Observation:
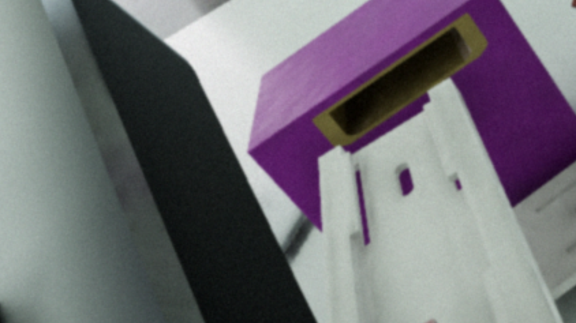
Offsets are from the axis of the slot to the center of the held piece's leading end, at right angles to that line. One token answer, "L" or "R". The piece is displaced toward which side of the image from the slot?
L

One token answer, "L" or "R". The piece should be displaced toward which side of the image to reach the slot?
R

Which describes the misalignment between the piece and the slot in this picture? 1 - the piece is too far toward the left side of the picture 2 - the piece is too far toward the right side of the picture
1

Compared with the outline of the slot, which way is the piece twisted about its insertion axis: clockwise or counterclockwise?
It's twisted clockwise.

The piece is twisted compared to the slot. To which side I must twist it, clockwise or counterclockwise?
Counterclockwise

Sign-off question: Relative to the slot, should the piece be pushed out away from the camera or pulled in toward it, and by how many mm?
In toward the camera, 1.5 mm

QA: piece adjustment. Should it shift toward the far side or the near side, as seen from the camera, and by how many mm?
Near side, 1.5 mm

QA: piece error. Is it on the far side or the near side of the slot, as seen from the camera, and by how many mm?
Far side, 1.5 mm

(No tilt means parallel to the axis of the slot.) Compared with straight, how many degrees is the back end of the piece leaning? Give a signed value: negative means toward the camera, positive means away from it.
+4°
